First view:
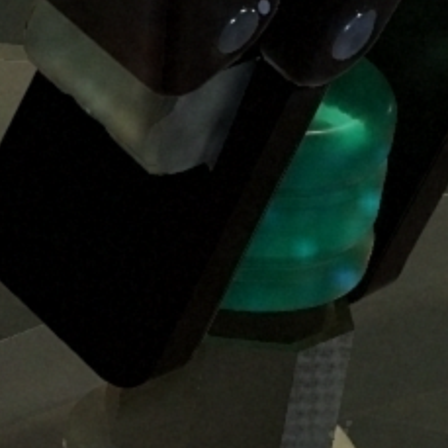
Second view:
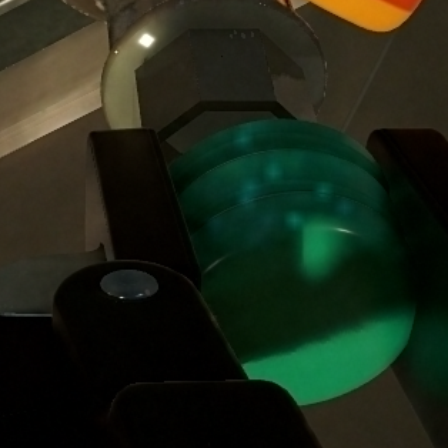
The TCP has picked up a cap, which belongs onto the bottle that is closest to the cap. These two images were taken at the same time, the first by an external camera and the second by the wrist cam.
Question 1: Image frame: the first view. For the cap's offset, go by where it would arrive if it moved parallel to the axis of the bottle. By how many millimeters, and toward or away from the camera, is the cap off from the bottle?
2 mm toward the camera.

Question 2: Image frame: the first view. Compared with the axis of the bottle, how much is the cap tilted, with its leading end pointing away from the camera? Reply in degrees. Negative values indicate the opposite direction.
1

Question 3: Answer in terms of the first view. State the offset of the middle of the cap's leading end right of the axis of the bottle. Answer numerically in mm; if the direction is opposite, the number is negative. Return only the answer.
-3

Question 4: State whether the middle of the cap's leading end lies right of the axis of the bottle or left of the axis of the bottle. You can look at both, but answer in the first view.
Left

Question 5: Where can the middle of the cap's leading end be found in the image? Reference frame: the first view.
(220, 243)

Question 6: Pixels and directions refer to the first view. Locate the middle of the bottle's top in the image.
(241, 296)

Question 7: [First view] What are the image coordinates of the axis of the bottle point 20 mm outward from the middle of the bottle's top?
(278, 91)

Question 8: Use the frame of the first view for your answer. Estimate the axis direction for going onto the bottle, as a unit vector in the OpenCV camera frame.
[-0.18, 0.89, 0.43]

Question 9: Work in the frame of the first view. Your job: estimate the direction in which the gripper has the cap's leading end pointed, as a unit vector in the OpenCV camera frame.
[-0.20, 0.88, 0.44]

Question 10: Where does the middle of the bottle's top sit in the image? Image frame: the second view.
(230, 171)

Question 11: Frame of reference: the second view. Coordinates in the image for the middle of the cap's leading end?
(266, 212)

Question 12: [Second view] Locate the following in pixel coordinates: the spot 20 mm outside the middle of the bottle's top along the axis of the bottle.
(256, 301)

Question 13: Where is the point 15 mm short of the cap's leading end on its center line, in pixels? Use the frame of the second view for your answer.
(289, 310)

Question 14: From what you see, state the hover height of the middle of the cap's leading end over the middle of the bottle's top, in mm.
6 mm

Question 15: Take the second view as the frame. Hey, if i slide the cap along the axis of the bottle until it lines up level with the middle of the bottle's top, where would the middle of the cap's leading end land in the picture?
(258, 178)

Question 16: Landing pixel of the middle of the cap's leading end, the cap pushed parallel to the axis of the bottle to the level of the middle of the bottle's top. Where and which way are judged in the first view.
(209, 301)
